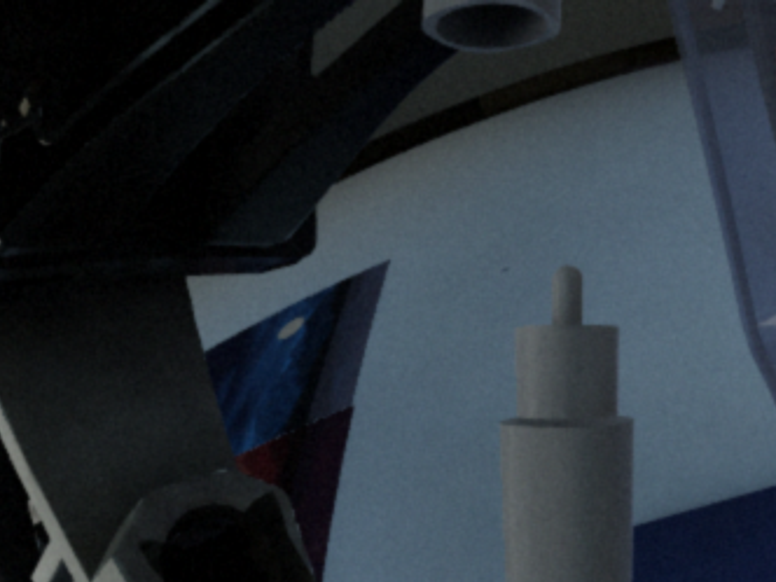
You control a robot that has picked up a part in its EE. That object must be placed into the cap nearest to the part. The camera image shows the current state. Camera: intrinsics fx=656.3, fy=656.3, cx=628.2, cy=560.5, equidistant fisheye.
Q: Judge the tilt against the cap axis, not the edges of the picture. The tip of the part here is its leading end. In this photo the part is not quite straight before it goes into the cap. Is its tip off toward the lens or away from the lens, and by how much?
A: Away from the lens, 2°
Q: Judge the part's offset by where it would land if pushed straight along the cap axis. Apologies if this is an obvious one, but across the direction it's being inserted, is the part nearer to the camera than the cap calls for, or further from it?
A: further
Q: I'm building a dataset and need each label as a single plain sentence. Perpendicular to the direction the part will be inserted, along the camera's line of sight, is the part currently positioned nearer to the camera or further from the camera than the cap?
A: It is positioned further from the camera.
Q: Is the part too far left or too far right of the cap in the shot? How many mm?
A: Right, 8 mm
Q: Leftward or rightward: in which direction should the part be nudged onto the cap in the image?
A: Leftward
